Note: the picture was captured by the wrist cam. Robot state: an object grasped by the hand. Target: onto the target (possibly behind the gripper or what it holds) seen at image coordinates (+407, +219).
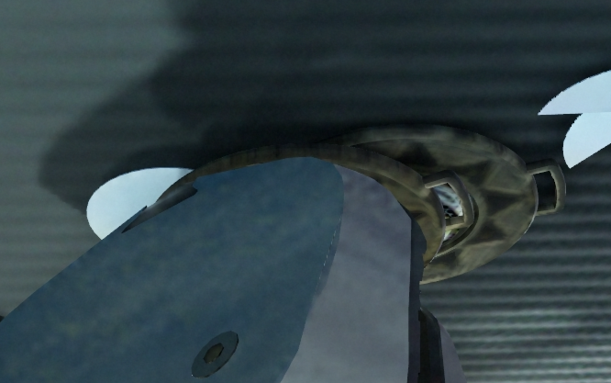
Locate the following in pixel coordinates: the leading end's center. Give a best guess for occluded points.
(308, 229)
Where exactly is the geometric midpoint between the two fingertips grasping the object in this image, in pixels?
(276, 237)
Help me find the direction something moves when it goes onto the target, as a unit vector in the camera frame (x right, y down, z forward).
[-0.03, -0.82, 0.57]
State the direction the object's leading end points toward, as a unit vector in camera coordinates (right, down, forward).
[-0.06, -0.81, 0.59]
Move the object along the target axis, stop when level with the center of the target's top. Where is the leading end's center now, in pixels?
(307, 208)
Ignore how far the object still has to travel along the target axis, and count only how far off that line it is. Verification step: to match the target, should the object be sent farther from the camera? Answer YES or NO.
YES
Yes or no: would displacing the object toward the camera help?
No
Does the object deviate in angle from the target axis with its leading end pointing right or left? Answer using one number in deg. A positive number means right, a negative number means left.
-2
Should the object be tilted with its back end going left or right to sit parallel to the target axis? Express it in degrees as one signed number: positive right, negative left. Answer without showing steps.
-2
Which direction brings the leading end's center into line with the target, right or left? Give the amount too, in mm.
Right, 12.8 mm
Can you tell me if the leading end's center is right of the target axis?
No
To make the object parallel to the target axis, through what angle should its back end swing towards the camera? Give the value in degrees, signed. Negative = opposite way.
-1
